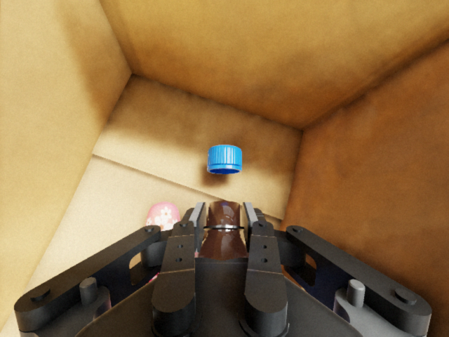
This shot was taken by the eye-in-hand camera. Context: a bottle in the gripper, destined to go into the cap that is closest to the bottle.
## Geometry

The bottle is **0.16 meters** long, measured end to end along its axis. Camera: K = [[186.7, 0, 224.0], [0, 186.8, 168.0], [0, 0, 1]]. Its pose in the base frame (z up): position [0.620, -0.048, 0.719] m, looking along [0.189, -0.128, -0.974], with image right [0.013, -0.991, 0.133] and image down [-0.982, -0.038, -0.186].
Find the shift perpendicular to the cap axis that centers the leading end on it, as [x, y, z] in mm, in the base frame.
[0.0, -0.3, -3.1]
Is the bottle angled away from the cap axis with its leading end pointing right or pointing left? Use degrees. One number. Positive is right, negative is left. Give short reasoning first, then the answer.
Leading end at (224, 204)
30 mm back along its center line: (223, 244)
If it were straight, that would be at (223, 243)
The difference has a component of 0.1 px left
At about 1.31 px/mm, that's 0.1 / 1.31 = 0.1 mm
Its back end leans asin(0.1 / 30) = 0° that way
=> 0
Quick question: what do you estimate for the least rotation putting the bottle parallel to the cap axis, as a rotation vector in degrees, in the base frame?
[0, -12, 2]
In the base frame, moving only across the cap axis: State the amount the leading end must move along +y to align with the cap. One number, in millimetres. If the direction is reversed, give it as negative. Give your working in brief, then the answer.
Move right ≈ -0.1 mm, along [0.00, -0.99, 0.13]
Move farther from the camera ≈ 3.2 mm, along [0.00, -0.13, -0.99]
y: -0.1 × -0.99 + 3.2 × -0.13 = -0.3 mm
=> -0.3
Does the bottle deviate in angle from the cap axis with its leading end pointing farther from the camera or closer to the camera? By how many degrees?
12° farther
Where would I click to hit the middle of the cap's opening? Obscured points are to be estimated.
(224, 171)
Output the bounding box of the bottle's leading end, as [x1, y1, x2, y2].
[208, 200, 239, 207]
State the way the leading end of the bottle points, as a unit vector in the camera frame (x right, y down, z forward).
[0.01, -0.92, 0.40]
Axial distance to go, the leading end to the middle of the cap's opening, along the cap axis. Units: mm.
27.8 mm
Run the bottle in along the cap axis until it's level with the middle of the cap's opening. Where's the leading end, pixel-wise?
(224, 170)
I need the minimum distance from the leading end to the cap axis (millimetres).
3.2
